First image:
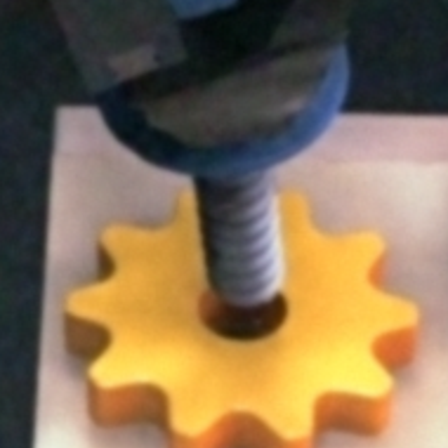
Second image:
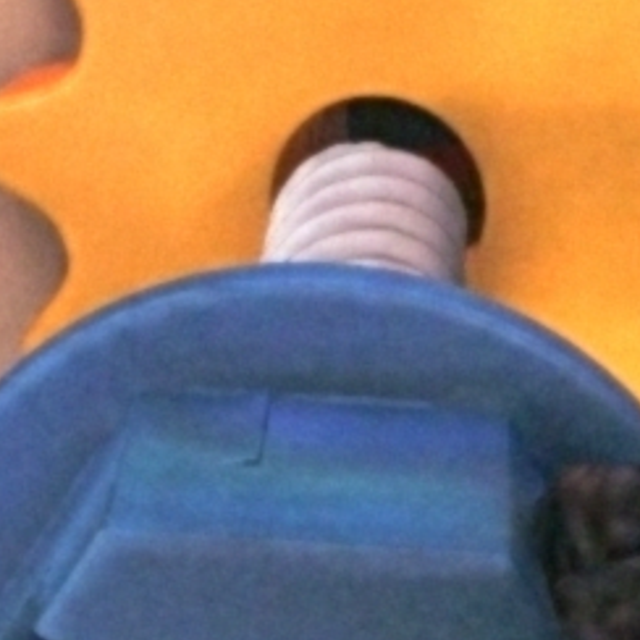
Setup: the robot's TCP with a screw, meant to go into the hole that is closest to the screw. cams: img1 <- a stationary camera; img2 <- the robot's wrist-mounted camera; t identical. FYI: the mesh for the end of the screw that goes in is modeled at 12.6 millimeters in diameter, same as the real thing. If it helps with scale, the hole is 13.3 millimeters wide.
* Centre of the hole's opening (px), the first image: [242, 307]
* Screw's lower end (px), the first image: [244, 279]
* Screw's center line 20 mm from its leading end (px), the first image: [234, 196]
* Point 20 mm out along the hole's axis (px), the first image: [247, 211]
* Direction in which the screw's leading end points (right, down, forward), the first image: [0.08, 0.54, 0.84]
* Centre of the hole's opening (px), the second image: [376, 204]
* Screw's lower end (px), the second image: [358, 232]
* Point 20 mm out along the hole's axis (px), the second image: [298, 309]
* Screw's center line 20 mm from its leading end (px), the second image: [339, 377]
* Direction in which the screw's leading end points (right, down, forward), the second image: [0.08, -0.50, 0.86]
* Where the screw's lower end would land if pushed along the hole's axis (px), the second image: [381, 202]
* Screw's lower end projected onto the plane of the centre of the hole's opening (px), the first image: [243, 309]
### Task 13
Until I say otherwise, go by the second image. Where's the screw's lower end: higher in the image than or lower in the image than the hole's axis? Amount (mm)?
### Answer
Higher, 0.2 mm
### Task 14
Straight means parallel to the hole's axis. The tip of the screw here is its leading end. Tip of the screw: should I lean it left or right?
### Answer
Right.
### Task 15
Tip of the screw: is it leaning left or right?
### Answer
Left.
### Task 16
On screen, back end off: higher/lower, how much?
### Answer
Lower, 4.3°
